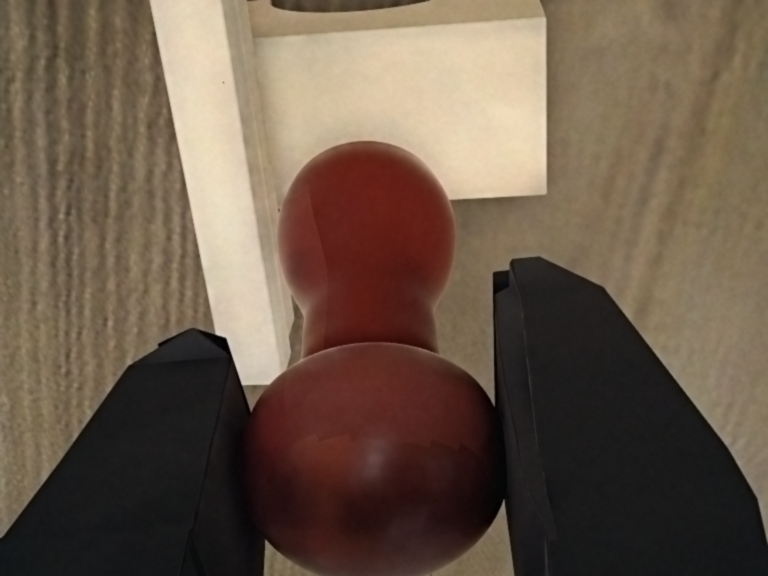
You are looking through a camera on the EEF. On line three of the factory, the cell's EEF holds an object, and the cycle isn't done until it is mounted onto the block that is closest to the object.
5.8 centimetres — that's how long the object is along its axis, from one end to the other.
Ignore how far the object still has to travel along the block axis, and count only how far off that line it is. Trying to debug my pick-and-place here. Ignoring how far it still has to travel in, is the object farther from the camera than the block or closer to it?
Farther
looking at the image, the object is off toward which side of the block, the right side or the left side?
the left side
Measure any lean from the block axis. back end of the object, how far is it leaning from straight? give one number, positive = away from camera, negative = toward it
+8°
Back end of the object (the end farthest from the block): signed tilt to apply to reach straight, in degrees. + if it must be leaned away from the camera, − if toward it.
-8°
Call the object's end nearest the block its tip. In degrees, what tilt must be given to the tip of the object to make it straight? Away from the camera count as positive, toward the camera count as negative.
+8°
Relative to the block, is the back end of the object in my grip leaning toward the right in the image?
Yes
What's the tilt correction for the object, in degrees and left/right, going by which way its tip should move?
7° right
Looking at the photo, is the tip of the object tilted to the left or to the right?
To the left.
